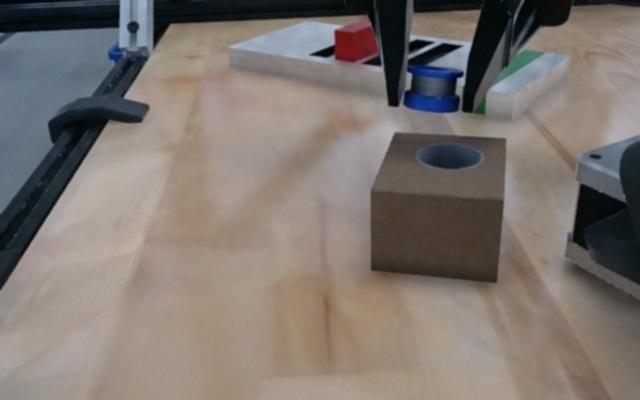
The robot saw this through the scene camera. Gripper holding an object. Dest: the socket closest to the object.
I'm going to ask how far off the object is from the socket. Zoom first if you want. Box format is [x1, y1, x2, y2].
[340, 50, 510, 220]
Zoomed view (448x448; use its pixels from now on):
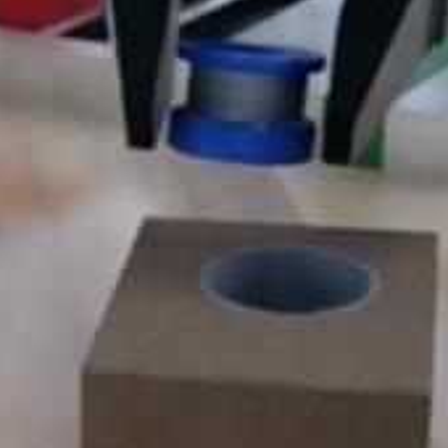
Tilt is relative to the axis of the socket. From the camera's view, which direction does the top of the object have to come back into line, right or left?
Left
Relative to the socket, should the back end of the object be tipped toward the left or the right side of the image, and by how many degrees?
Toward the left side, 5 degrees
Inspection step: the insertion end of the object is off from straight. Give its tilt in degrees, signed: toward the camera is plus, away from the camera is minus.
10°
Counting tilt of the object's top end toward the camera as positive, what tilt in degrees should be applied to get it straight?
10°
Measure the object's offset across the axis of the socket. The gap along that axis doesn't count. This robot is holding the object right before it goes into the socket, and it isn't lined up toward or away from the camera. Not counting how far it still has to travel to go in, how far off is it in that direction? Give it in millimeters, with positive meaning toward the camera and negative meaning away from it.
-5.7 mm
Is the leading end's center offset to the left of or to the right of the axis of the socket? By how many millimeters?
7.4 mm left
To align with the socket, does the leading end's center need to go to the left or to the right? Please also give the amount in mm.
7.4 mm right
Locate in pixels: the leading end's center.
(239,152)
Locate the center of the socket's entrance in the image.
(288,279)
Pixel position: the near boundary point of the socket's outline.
(288,313)
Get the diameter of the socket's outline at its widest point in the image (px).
166
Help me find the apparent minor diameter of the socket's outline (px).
64
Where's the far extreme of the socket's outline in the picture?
(289,249)
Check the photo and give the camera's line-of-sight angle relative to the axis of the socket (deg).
67
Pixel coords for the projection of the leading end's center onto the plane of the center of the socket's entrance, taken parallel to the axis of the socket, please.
(235,262)
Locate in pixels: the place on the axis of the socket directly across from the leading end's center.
(294,167)
